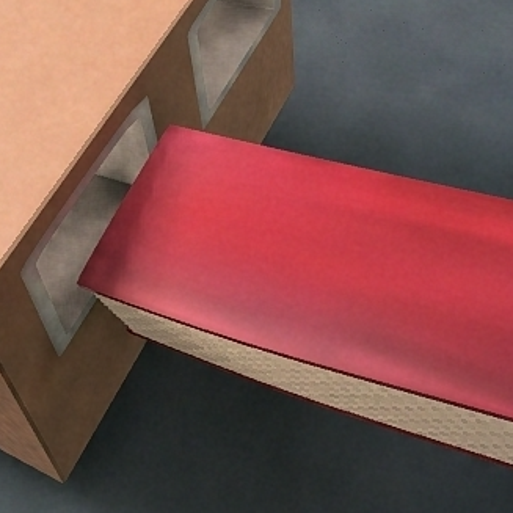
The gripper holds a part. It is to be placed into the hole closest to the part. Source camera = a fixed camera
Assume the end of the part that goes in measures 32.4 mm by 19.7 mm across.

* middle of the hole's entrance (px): (102, 223)
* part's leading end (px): (148, 229)
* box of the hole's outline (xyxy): [34, 110, 157, 336]
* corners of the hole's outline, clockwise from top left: (138, 110), (157, 192), (66, 336), (34, 261)
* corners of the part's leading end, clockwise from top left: (167, 121), (213, 183), (130, 334), (74, 281)
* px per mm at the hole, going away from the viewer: 2.6
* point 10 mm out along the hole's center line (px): (154, 240)
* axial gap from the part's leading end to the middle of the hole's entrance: 0.0064 m
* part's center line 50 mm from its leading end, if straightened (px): (465, 330)
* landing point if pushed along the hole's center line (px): (116, 218)

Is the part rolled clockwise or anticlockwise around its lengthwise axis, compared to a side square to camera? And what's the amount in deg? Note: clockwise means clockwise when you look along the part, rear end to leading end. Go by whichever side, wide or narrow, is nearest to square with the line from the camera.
clockwise, 22.5 degrees

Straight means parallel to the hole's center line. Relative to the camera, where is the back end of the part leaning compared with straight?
Toward the camera

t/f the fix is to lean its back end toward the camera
false

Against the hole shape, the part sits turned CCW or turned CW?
CCW

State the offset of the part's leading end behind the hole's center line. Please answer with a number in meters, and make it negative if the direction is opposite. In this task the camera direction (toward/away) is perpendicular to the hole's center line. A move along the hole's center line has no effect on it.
0.0048

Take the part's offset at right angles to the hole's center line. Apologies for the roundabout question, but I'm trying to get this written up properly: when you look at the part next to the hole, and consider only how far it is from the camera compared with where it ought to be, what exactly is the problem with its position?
It's too far from the camera

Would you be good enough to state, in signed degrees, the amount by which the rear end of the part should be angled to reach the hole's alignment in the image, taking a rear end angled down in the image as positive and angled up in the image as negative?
+2.0°

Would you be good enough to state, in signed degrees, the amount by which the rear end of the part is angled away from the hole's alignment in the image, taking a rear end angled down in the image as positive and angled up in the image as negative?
-2.0°
